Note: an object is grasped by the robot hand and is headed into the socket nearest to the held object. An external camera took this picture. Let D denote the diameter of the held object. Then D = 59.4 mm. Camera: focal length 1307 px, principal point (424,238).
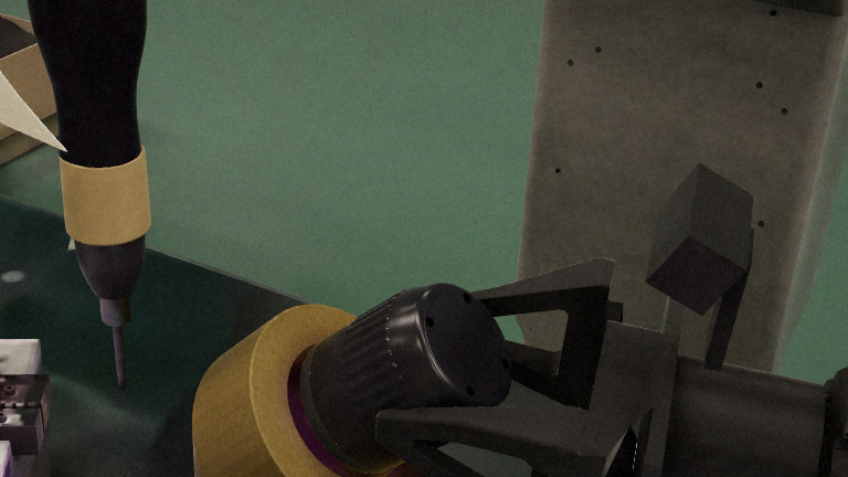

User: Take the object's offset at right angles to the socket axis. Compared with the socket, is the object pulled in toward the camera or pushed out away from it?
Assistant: Pushed out

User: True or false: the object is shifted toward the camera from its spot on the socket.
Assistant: False

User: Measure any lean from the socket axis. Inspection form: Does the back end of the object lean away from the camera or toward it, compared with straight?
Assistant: The back end leans 2° away from the camera.

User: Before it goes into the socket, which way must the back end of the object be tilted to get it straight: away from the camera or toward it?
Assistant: The back end must be tilted 2° toward the camera.

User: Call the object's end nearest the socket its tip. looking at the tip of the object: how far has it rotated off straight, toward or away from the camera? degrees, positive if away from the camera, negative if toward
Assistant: -2°

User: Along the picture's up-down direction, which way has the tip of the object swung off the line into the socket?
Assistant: Upward

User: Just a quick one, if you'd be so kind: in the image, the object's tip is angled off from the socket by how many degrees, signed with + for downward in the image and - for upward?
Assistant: -3°
